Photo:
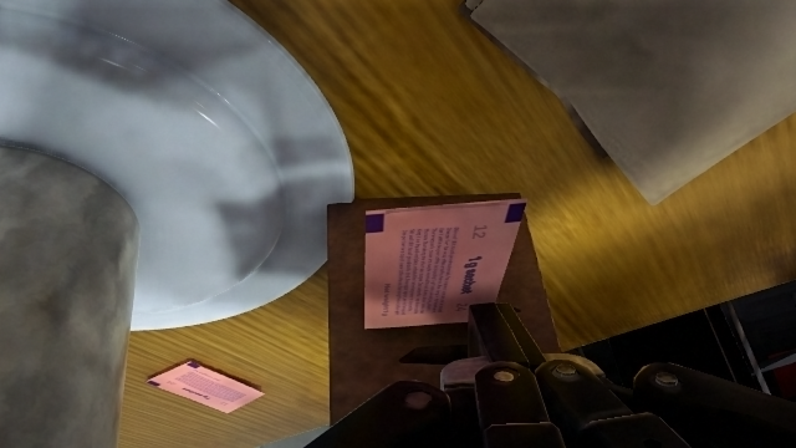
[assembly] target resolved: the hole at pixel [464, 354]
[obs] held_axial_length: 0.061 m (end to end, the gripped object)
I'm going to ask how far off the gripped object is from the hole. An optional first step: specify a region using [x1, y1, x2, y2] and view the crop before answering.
[260, 138, 570, 448]
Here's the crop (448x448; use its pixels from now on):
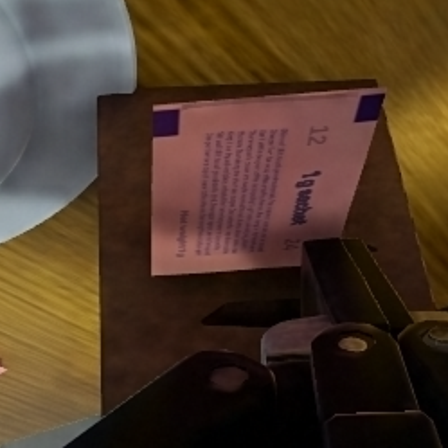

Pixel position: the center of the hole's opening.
(296, 312)

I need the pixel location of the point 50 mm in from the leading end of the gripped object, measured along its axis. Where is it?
(266, 137)

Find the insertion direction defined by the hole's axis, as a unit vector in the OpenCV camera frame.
[-0.04, 0.60, 0.80]

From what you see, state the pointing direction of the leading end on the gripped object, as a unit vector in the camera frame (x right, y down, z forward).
[-0.03, 0.53, 0.85]

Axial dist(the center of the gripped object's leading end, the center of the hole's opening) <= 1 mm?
No

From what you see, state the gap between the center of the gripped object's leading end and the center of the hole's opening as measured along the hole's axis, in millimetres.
10.2 mm

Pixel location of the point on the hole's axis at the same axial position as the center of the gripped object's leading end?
(302, 289)

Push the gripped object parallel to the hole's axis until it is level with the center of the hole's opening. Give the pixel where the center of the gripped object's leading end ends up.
(238, 293)

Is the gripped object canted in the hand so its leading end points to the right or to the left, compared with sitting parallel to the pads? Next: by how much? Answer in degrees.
Left, 1°

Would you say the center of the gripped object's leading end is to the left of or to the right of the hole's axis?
Left

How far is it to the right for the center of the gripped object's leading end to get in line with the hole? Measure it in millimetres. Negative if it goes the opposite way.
+12.1

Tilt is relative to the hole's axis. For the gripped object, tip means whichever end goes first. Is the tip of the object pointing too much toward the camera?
No

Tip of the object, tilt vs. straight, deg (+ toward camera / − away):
-5°

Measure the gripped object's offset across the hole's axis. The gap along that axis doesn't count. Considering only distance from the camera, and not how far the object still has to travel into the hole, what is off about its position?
It is too far from the camera

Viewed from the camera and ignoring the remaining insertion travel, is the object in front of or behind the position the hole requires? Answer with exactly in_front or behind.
behind

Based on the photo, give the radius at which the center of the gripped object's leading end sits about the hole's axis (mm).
12.2 mm
